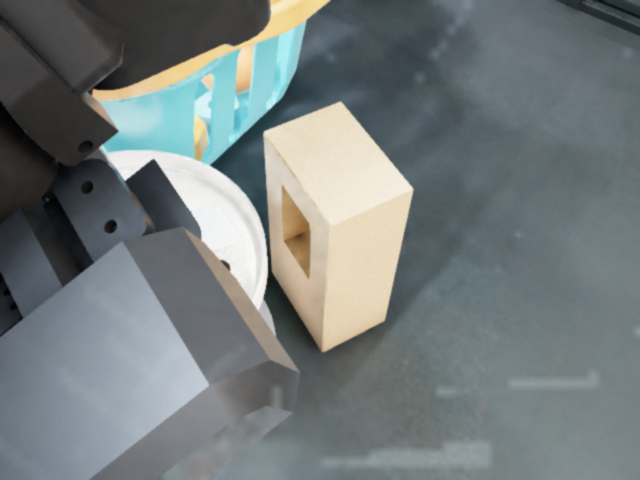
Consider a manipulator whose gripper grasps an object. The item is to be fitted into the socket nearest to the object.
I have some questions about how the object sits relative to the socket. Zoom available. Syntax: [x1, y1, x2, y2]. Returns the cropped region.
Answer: [120, 130, 360, 370]
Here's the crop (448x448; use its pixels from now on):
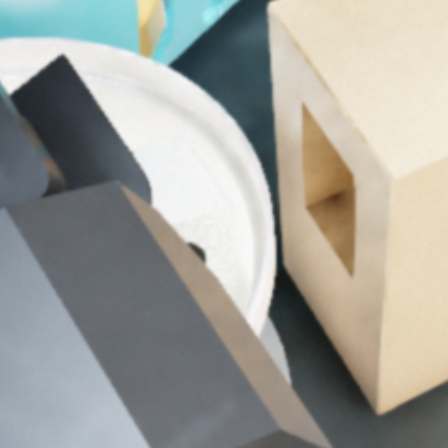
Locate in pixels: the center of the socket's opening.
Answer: (328, 193)
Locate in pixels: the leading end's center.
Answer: (212, 229)
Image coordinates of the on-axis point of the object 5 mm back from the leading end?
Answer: (189, 237)
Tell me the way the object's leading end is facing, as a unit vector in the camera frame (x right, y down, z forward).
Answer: [0.86, -0.33, 0.39]
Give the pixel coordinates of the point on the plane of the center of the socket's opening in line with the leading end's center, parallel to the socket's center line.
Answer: (319, 181)
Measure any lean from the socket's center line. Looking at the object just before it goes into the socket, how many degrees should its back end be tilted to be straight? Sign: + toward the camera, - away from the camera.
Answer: -6°
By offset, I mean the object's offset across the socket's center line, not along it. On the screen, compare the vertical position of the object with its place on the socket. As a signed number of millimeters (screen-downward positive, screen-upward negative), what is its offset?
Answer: -3.1 mm
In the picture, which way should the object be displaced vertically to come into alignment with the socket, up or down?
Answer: Down
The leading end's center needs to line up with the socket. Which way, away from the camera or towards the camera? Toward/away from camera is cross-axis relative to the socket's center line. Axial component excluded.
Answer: Towards
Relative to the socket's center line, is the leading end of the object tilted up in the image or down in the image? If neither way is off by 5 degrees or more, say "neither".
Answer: neither
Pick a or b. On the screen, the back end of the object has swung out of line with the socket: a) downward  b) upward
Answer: b
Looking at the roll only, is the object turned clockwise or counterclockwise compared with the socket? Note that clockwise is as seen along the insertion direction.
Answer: Counterclockwise
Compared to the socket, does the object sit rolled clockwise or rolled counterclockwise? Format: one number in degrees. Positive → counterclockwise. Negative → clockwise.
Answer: 6
